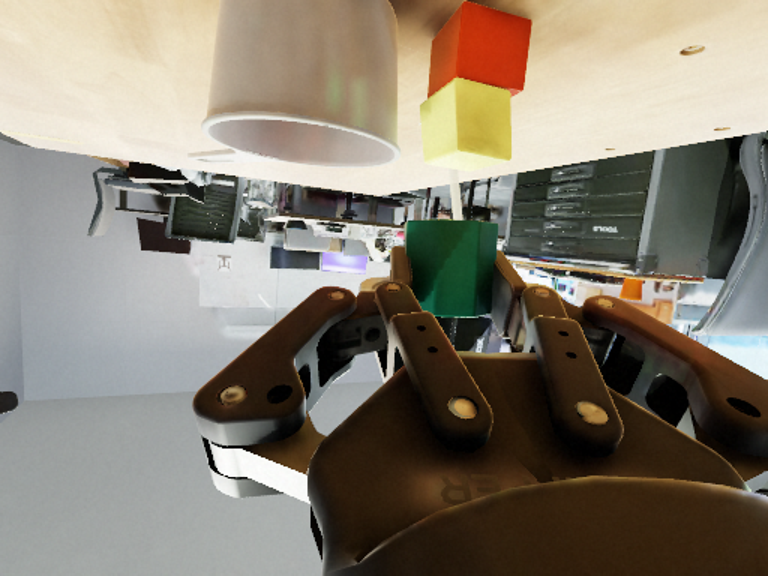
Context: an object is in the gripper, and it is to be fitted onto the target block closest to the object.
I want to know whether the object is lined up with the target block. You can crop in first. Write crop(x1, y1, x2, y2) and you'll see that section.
crop(290, 70, 570, 350)
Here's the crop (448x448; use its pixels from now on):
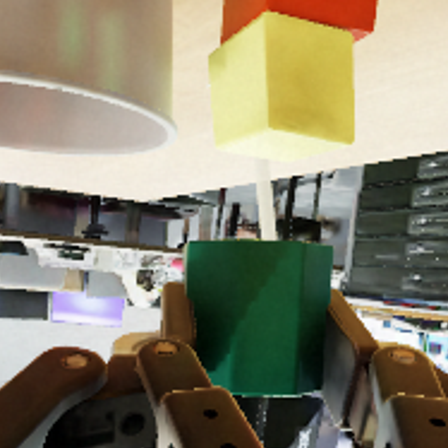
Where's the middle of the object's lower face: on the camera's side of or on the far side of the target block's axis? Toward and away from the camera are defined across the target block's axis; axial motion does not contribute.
camera's side
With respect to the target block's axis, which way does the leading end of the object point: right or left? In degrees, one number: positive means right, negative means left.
-3
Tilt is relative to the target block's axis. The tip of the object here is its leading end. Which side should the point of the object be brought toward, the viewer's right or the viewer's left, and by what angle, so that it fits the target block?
The viewer's right, 3°
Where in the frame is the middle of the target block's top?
(280, 149)
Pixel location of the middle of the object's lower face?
(255, 244)
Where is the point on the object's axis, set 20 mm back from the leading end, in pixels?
(251, 319)
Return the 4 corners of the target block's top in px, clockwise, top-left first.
(213, 151), (269, 130), (356, 146), (288, 164)
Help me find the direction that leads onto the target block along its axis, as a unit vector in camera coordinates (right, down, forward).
[0.08, -0.99, -0.13]
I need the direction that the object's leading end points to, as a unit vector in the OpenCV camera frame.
[0.03, -0.99, -0.10]
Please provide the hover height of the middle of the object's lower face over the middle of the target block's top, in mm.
29.5
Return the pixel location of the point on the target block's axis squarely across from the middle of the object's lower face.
(269, 250)
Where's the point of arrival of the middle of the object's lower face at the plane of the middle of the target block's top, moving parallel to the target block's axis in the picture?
(267, 129)
